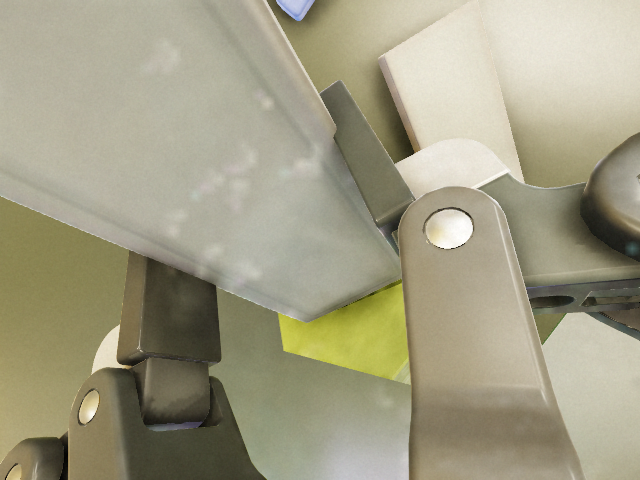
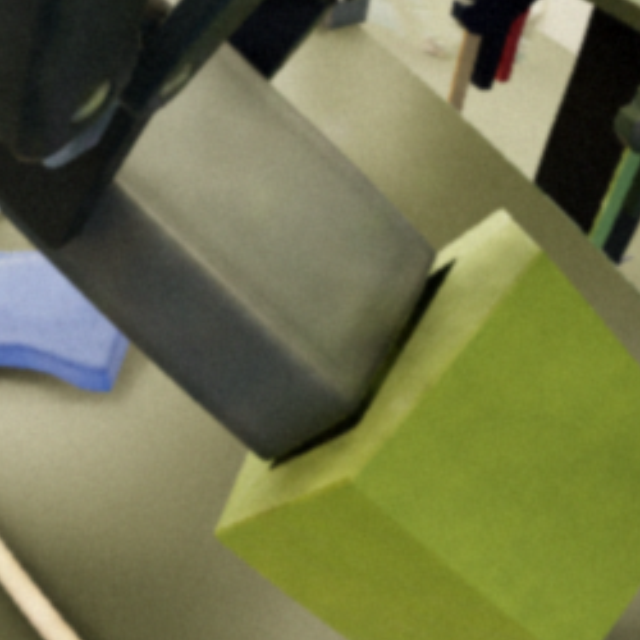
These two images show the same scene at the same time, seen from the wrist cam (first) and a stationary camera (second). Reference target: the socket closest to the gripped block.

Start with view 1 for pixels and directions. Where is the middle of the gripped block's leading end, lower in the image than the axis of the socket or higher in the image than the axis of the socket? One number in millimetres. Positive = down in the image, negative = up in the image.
2.7
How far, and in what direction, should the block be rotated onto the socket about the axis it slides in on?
3 degrees clockwise
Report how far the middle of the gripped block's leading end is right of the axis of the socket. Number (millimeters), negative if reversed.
-1.9
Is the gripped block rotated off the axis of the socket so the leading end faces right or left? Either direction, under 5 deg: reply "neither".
neither
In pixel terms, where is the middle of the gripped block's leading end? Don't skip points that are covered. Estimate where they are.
x=348, y=269
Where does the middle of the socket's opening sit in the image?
x=353, y=265
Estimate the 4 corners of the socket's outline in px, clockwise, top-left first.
x=294, y=259, x=397, y=210, x=428, y=272, x=308, y=321
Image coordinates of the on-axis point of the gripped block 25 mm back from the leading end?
x=321, y=245
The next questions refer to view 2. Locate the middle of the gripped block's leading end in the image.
x=360, y=356
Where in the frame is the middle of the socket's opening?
x=366, y=359
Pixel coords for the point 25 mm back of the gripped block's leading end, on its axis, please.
x=268, y=269
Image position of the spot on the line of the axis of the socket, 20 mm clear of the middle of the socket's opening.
x=296, y=290
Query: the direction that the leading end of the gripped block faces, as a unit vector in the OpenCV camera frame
[0.69, 0.68, 0.25]
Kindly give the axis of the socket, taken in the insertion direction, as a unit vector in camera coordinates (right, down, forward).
[0.69, 0.69, 0.23]
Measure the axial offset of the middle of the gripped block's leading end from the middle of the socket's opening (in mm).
2.0 mm
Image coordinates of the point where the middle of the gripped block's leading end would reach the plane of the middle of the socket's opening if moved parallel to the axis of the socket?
x=367, y=363
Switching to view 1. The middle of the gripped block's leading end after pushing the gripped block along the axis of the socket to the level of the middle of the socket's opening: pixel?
x=349, y=271
